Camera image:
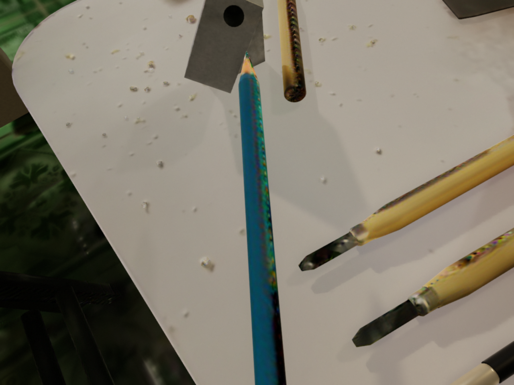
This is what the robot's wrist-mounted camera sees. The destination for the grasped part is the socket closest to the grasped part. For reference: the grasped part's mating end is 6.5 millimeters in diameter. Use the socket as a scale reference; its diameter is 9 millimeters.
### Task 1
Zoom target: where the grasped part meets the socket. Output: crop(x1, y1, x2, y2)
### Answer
crop(170, 0, 320, 150)
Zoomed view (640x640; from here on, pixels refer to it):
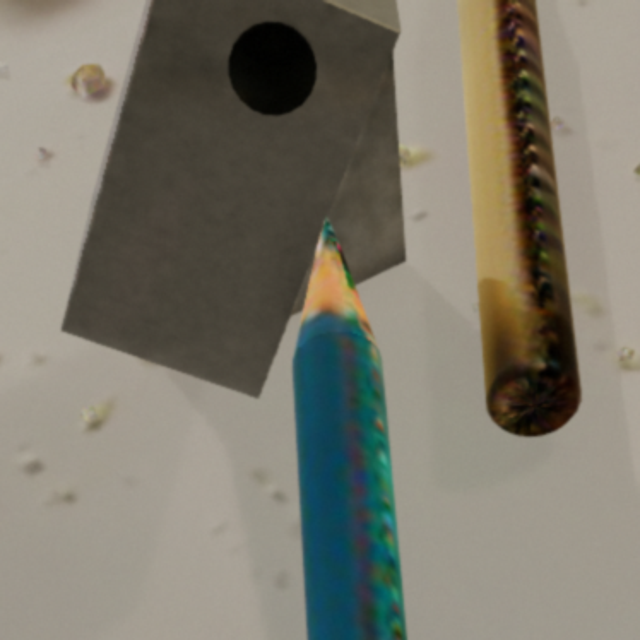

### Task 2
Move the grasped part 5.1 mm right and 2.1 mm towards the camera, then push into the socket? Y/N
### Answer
No. That move goes the wrong way. Swing the grasped part's tail end 2° left and 19° towards the camera, pivoting on its leading end. Move the grasped part 5.1 mm left and 2.1 mm towards the camera. Then guide it straight in.
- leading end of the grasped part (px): (326, 216)
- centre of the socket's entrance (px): (272, 69)
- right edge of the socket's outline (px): (316, 70)
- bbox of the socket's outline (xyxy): [228, 21, 316, 115]
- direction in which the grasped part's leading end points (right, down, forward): [-0.07, -0.90, 0.43]
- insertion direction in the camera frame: [-0.04, -0.71, 0.71]
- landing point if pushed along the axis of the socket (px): (321, 91)
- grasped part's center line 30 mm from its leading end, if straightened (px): (332, 384)
